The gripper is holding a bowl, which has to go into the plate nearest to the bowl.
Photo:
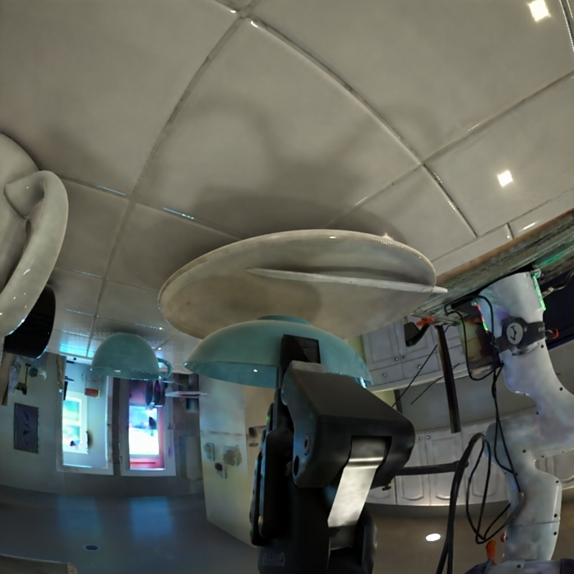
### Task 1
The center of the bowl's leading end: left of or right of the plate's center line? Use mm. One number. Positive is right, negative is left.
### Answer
-14
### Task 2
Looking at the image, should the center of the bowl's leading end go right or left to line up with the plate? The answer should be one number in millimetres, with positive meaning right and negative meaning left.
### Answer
14
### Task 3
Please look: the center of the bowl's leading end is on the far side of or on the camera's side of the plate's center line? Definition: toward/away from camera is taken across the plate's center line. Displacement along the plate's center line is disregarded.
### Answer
far side
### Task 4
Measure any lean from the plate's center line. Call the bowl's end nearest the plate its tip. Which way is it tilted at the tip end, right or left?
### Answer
right
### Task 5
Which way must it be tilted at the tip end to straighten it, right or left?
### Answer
left
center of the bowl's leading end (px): (283, 325)
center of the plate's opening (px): (299, 315)
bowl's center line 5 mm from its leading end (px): (282, 331)
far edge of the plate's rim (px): (299, 345)
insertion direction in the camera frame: [-0.08, -0.90, 0.43]
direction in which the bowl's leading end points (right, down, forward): [0.09, -0.90, 0.42]
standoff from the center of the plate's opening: 5 mm
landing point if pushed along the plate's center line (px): (282, 319)
